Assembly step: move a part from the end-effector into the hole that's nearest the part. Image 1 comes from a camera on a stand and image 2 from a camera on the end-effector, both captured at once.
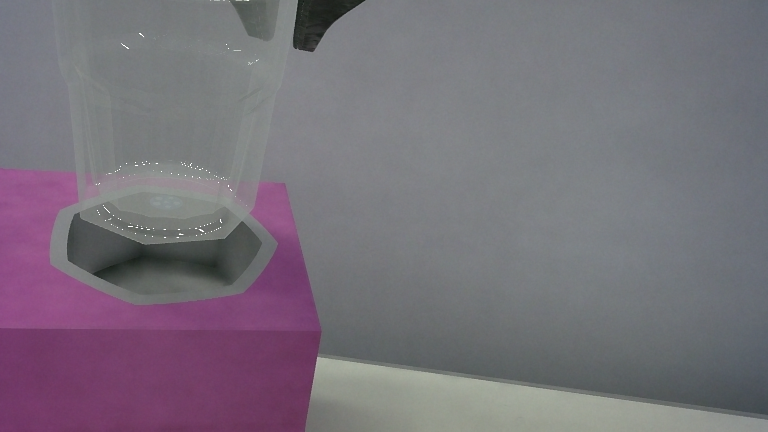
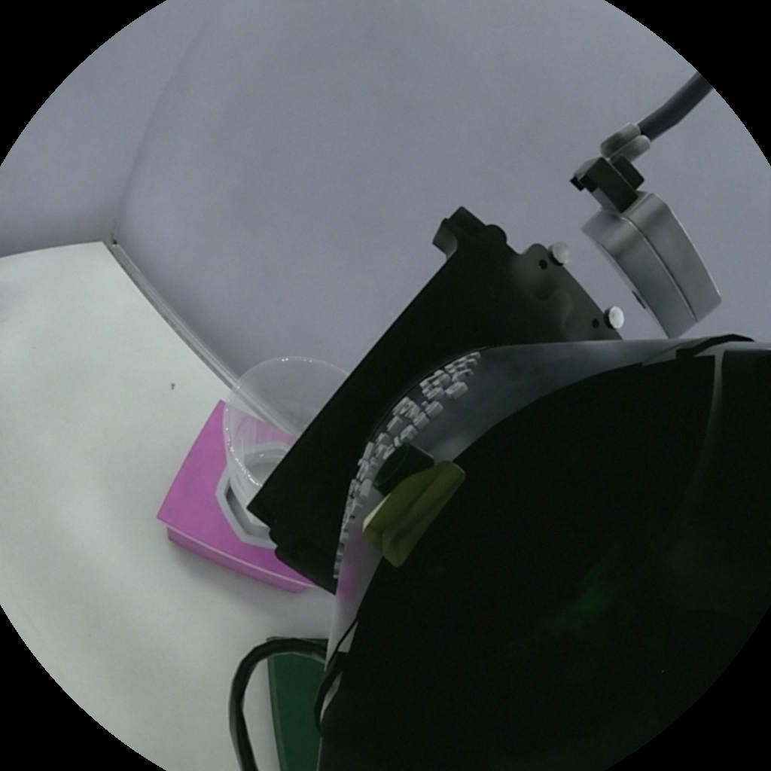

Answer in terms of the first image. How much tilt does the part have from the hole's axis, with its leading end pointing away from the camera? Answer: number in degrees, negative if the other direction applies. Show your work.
Leading end at (166, 205)
50 mm back along its center line: (172, 80)
If it were straight, that would be at (173, 84)
The difference has a component of 3.7 px away from the camera
At about 1.08 px/mm, that's 3.7 / 1.08 = 3.4 mm
Its rear end leans asin(3.4 / 50) = 4° that way, so its leading end points towards the camera
Answer: -4
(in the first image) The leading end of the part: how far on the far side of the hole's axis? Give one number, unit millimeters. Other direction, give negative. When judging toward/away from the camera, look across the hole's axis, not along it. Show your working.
The first image: leading end at (166, 205), hole at (164, 239)
The second image: leading end at (277, 487), hole at (274, 493)
Let g be the gap along the axis, d the offset away from the first image's camera, and s the offset to the right in the first image
s ≈ -0.2 mm
In the first image it looks 13.0 mm out along the axis: 0.85 g + 0.53 d = 13.0
In the second image it looks 5.1 mm out along the axis: 0.29 g + 0.95 d + 0.14 s = 5.1
Solving: g = 14.7 mm, d = 0.9 mm
Answer: 0.9
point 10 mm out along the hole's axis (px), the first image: (165, 217)
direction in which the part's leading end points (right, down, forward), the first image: [-0.15, 0.89, 0.43]
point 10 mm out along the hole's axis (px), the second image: (276, 490)
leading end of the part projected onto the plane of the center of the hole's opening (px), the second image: (274, 492)
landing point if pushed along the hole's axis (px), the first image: (163, 238)
